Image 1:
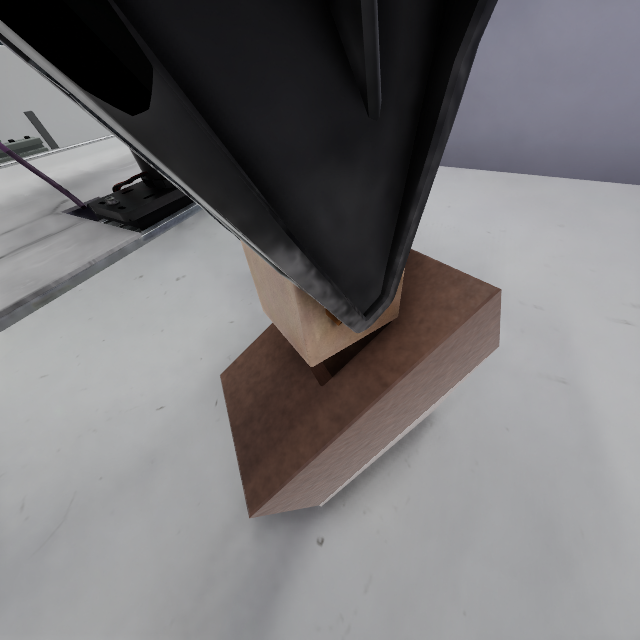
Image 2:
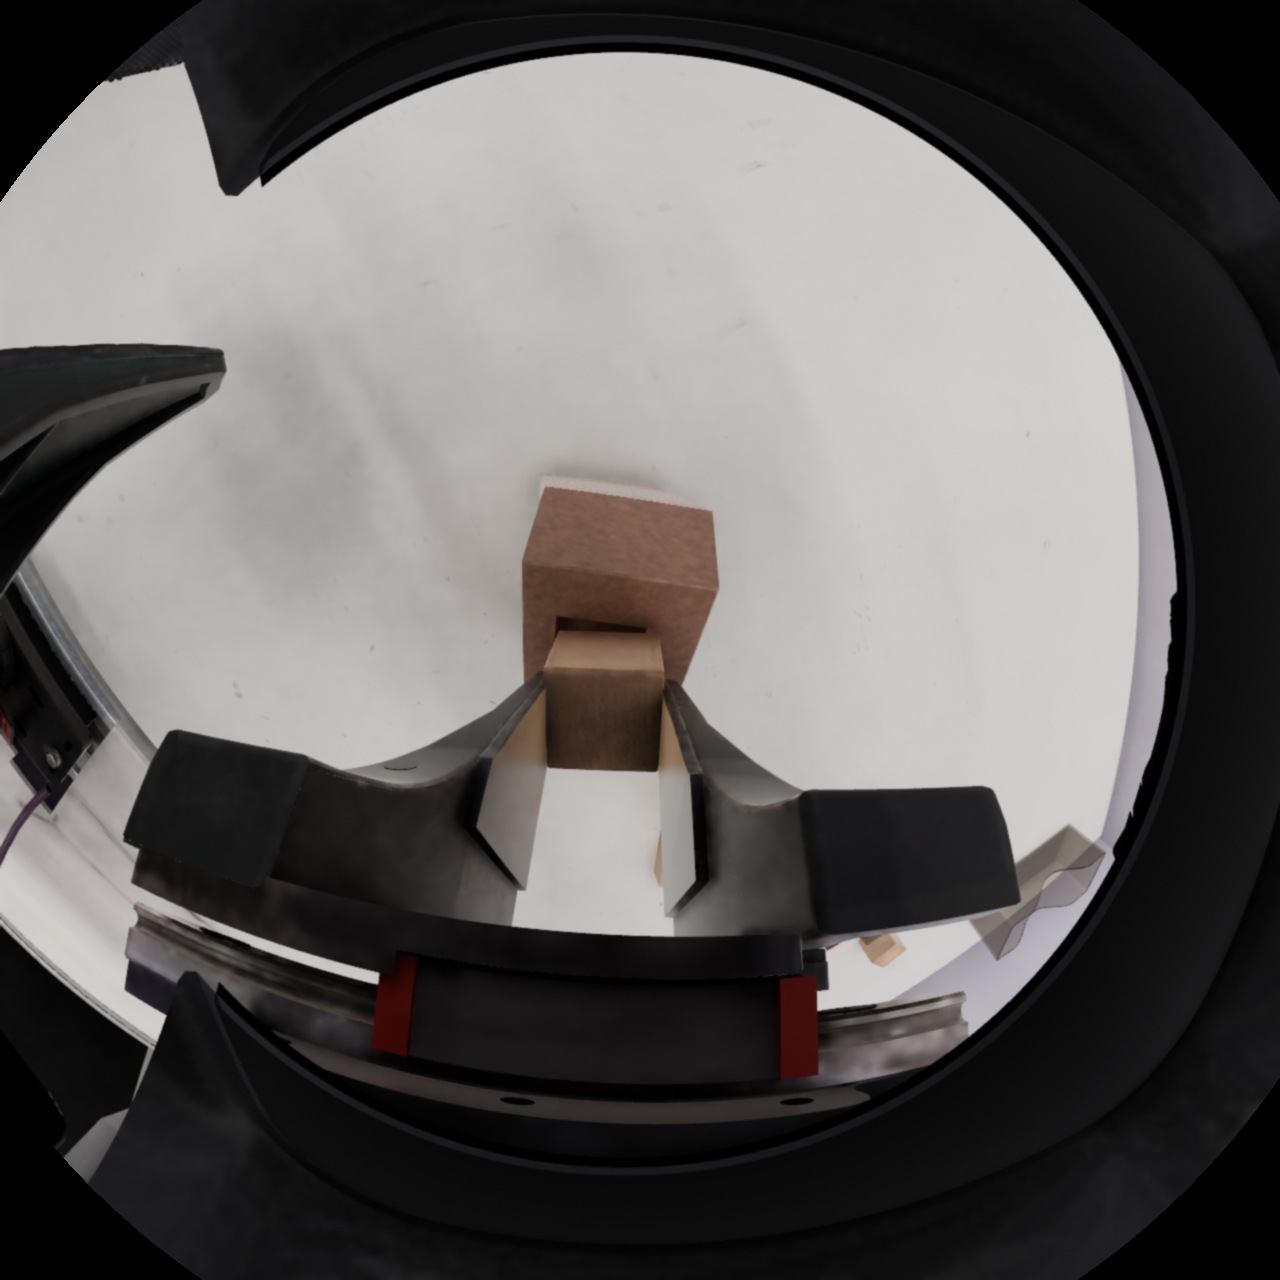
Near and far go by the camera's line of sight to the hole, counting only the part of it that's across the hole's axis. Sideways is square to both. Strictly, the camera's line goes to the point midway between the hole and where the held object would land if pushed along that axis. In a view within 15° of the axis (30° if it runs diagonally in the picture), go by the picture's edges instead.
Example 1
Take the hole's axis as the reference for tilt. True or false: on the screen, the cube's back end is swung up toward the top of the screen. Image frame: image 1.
True

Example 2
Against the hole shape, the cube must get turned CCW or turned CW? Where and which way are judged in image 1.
CW

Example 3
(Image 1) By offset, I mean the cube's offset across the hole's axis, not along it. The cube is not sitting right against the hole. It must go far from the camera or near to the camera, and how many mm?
Far from the camera, by 4 mm.
